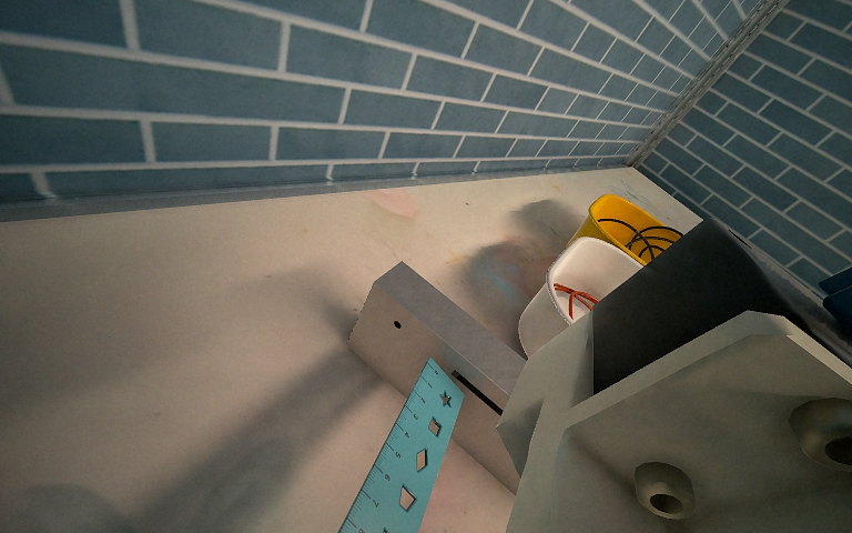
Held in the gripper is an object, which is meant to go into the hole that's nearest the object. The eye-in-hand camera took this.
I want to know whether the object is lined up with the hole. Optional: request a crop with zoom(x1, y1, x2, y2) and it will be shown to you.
zoom(220, 173, 580, 533)
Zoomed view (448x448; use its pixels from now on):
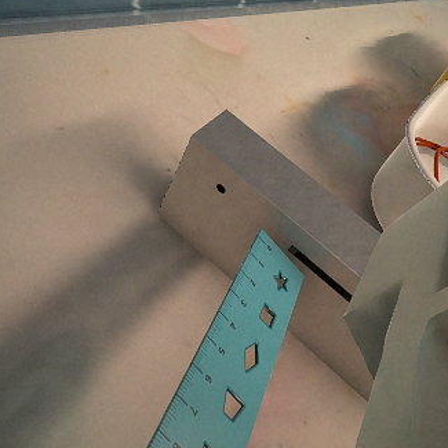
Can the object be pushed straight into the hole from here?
Not yet. Tilt the object's tail end 9 degrees left and 7 degrees away from the camera, pivoting on its leading end. Twist it 19 degrees counterclockwise, as seen from its tail end. Shift the object 20.9 mm right. Then slide it straight in.
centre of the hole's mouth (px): [325, 277]
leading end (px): [282, 252]
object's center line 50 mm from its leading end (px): [239, 353]
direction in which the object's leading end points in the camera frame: [0.34, -0.42, 0.84]
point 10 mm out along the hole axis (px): [315, 294]
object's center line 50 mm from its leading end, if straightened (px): [216, 347]
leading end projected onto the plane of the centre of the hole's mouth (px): [285, 247]
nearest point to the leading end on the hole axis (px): [321, 283]
